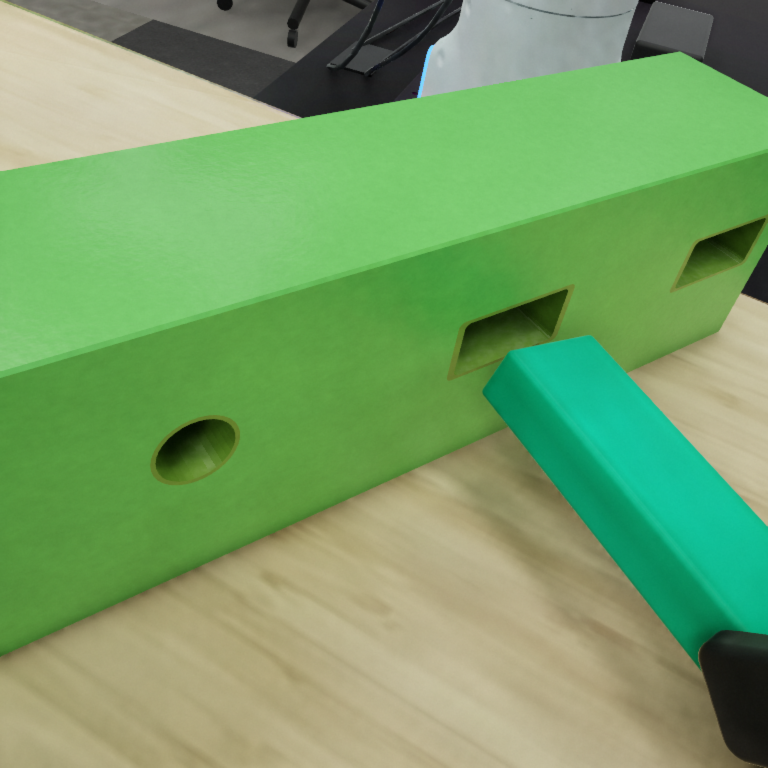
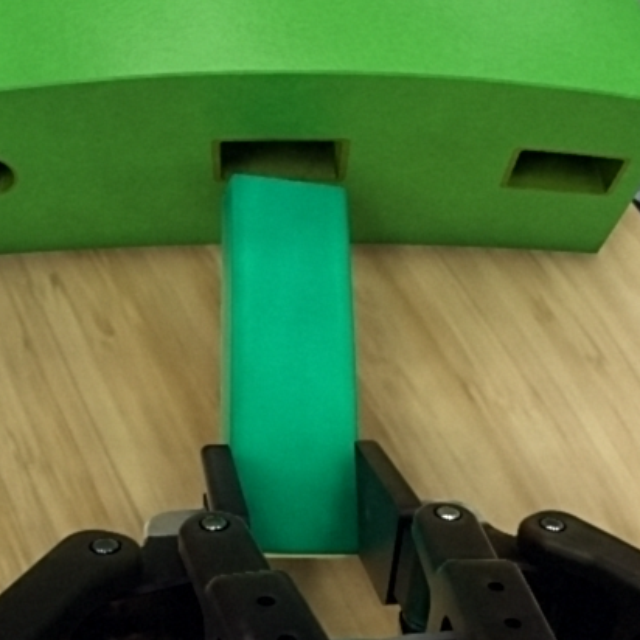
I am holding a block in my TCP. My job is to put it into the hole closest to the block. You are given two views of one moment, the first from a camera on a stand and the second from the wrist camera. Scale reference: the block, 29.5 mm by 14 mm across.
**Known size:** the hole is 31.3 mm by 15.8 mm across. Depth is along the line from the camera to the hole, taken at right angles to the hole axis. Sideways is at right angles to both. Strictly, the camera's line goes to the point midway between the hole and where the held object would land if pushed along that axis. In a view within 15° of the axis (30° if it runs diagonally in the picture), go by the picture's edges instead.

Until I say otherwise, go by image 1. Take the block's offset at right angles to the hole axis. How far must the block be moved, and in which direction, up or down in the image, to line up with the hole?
1 mm up
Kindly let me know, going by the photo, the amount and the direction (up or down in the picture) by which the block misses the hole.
Down, 1 mm
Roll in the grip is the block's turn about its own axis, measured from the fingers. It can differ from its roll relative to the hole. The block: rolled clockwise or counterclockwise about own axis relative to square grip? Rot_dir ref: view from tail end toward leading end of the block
clockwise
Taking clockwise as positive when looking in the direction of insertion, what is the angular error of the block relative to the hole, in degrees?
13°
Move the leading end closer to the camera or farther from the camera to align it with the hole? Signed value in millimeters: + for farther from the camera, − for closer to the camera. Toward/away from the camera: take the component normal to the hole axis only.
-2
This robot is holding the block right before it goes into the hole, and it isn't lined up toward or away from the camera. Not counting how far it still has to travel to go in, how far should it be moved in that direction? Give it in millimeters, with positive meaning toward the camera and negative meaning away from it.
+2 mm
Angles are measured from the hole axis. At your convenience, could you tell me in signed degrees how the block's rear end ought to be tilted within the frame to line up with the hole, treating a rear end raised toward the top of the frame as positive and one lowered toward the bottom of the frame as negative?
+6°
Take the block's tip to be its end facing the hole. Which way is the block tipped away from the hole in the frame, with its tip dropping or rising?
rising
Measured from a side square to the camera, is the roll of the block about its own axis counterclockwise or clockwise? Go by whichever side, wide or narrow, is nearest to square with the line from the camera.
counterclockwise
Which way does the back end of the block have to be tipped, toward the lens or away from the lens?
Toward the lens
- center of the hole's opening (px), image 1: (511, 331)
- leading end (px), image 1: (536, 361)
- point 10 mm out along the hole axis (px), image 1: (539, 358)
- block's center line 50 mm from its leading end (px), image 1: (688, 539)
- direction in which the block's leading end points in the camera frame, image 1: [-0.52, -0.72, 0.45]
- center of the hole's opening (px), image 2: (280, 160)
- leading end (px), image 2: (283, 192)
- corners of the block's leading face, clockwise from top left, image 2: (231, 171), (347, 186), (329, 211), (220, 199)
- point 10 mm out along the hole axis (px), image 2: (282, 190)
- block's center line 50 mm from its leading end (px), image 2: (287, 380)
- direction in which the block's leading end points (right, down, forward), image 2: [0.02, -0.98, 0.18]
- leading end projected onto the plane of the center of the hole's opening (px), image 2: (281, 165)
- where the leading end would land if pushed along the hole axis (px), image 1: (511, 337)
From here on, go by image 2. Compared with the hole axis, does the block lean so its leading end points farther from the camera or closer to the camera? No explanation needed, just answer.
closer
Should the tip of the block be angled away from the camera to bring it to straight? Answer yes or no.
yes
